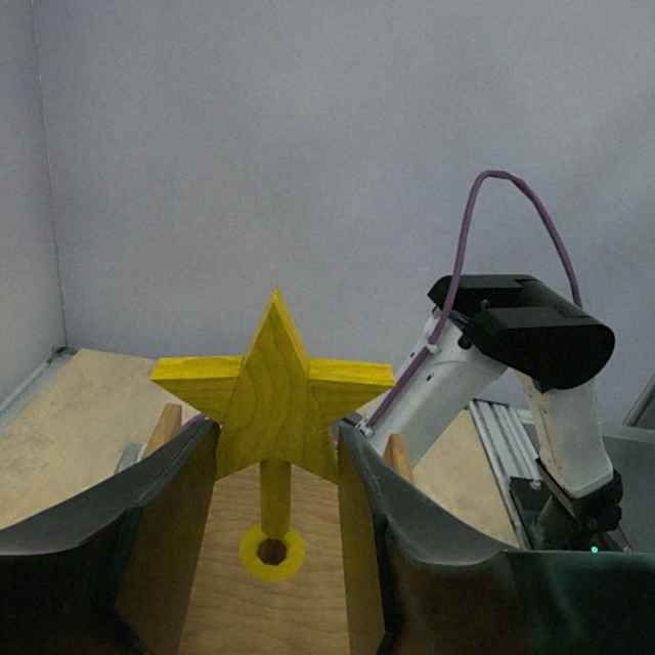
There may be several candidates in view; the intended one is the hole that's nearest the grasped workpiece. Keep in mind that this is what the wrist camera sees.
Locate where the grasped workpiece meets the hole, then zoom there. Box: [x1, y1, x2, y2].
[200, 410, 360, 570]
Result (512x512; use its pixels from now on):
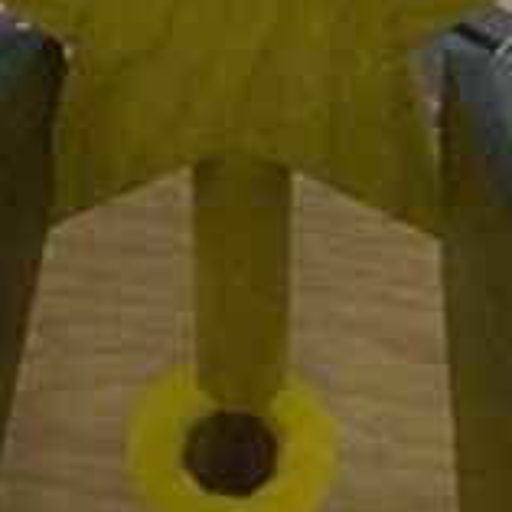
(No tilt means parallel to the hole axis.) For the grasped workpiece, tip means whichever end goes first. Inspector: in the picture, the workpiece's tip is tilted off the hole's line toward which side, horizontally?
Right
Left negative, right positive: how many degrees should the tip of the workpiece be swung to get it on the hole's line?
-7°
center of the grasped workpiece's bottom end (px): (243, 384)
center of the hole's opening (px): (232, 446)
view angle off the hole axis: 35 deg
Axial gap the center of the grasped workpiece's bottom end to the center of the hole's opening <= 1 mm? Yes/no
no
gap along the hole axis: 11 mm
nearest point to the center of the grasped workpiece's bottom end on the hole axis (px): (244, 383)
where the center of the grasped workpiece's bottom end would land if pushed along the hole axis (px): (231, 447)
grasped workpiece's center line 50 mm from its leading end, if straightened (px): (308, 40)
